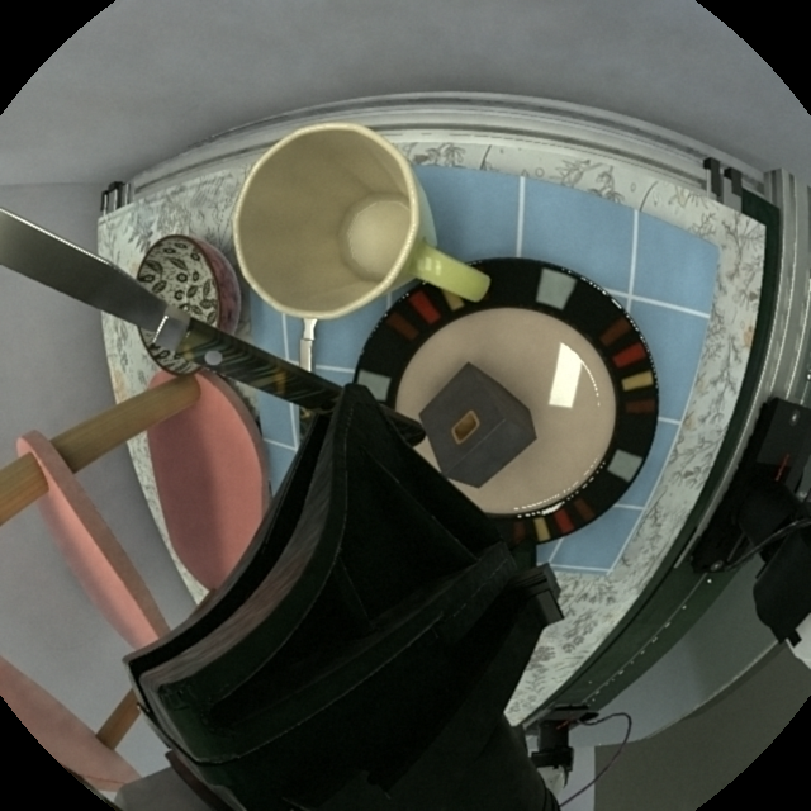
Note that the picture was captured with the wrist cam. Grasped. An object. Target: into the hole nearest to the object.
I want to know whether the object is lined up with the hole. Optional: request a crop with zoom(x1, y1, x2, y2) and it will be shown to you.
zoom(360, 380, 490, 510)
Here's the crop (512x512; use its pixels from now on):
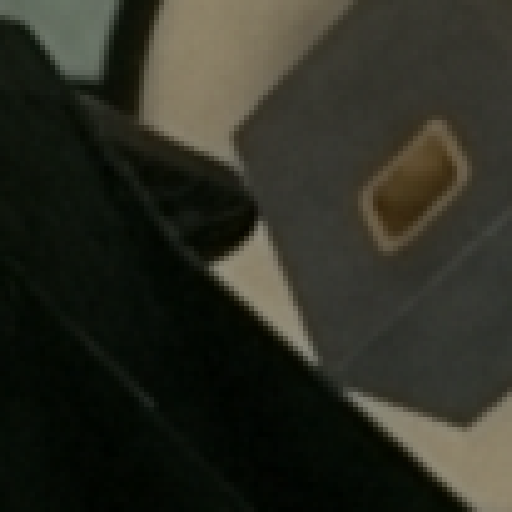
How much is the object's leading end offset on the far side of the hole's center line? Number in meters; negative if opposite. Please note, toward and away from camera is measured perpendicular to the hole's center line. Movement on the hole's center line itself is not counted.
-0.0038
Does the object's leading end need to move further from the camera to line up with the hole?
yes
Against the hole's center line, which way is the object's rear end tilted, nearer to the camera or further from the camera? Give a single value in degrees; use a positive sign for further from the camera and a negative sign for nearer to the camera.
-12
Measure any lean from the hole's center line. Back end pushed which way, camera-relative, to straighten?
Away from the camera.
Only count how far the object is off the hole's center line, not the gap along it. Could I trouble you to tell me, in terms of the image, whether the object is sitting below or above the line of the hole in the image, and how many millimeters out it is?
Below, 14.6 mm
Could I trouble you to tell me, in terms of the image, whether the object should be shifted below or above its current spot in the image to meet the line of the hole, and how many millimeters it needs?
Above, 14.6 mm
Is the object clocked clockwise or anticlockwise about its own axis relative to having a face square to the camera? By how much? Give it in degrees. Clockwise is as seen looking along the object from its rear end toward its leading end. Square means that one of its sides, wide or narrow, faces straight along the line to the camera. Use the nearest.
34° clockwise
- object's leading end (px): (232, 225)
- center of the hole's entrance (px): (413, 186)
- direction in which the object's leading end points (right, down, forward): [0.62, 0.31, 0.72]
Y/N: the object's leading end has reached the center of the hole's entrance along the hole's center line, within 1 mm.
no
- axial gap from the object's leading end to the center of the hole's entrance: 0.0296 m
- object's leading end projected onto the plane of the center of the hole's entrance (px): (386, 290)
